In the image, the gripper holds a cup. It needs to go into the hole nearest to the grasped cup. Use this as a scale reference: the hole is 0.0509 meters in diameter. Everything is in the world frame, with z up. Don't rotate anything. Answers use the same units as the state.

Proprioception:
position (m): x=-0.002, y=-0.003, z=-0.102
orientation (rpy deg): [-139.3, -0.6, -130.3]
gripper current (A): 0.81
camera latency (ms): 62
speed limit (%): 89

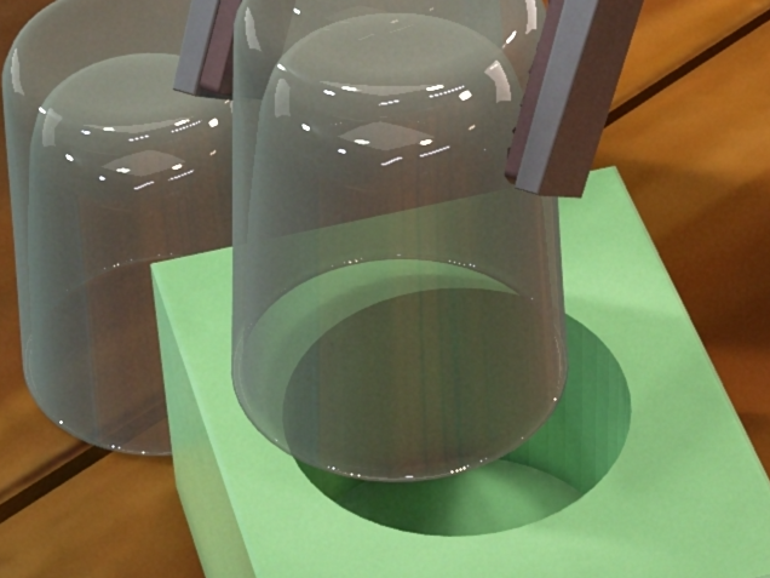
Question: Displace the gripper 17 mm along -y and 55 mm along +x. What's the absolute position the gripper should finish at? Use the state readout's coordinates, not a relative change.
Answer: x=0.053, y=-0.020, z=-0.102
